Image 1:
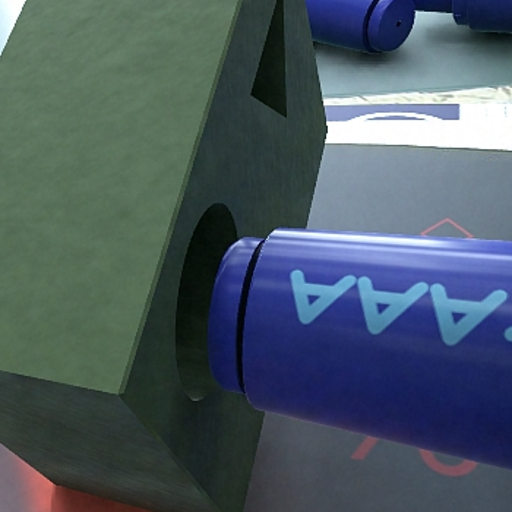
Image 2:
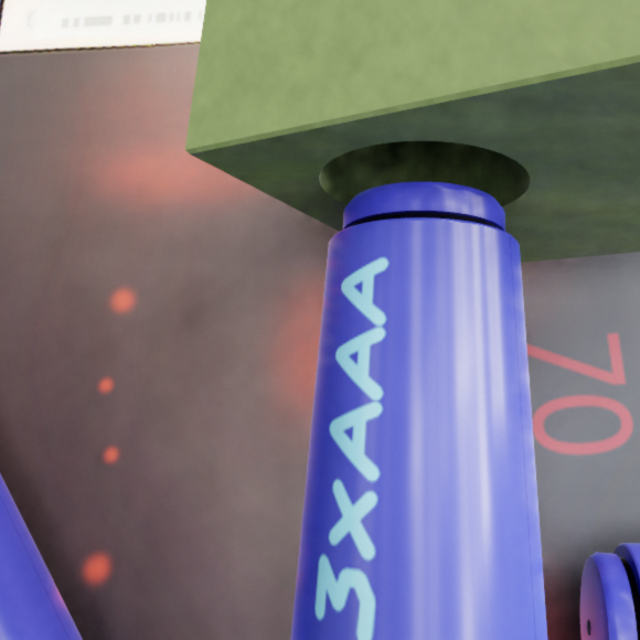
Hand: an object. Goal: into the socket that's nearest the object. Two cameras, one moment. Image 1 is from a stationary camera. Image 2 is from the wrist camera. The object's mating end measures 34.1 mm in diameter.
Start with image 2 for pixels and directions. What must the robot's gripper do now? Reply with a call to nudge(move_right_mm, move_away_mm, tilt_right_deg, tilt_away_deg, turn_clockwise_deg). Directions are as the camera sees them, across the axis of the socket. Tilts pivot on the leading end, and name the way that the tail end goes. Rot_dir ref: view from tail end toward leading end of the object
nudge(0.0, -2.0, 0, 0, 0)
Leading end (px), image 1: [225, 311]
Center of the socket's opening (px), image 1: [210, 301]
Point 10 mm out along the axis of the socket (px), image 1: [266, 308]
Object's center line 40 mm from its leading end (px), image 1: [473, 348]
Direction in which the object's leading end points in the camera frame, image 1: [-0.87, -0.10, 0.48]
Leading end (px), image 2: [424, 202]
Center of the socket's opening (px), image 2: [424, 185]
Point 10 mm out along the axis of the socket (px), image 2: [423, 241]
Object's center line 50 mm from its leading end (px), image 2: [420, 518]
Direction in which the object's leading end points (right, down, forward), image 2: [0.01, -0.95, 0.31]
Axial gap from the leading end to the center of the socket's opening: 2 mm
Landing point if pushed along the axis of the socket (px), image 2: [424, 189]
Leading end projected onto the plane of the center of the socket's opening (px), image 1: [211, 309]
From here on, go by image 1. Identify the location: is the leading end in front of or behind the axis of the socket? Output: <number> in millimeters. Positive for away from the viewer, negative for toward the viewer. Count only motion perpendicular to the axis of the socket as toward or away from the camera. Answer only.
1
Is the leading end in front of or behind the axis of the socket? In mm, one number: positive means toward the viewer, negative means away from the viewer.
-1
